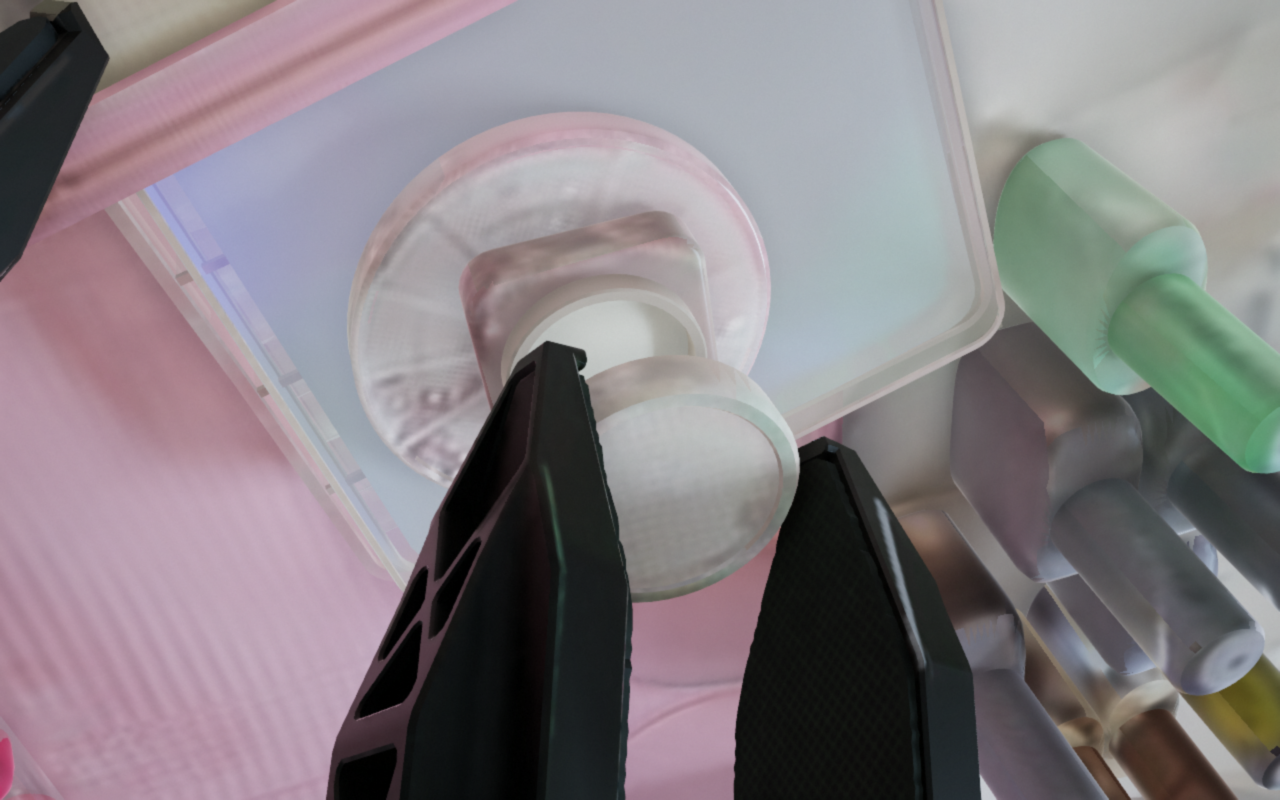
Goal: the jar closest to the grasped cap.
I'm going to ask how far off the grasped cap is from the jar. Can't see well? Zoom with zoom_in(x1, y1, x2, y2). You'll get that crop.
zoom_in(430, 110, 860, 540)
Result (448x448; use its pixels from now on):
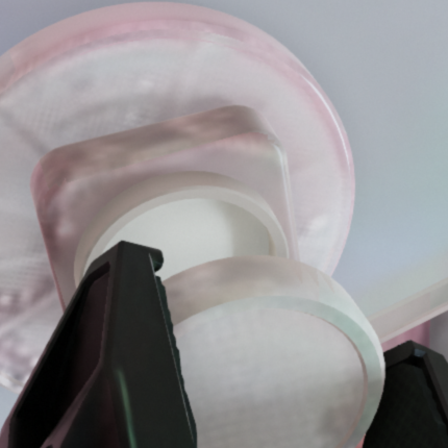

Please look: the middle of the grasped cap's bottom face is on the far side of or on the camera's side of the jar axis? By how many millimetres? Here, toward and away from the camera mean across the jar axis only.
2.1 mm to the camera's side

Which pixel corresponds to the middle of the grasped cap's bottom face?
[230, 373]

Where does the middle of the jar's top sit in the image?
[187, 276]

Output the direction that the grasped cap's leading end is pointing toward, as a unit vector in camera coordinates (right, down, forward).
[-0.28, -0.55, 0.79]

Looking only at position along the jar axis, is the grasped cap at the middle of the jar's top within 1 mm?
No

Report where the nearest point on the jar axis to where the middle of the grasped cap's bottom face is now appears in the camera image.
[238, 384]

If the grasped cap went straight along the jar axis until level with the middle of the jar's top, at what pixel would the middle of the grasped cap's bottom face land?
[179, 265]

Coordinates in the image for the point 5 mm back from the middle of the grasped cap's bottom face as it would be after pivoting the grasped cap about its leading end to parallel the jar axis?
[243, 402]
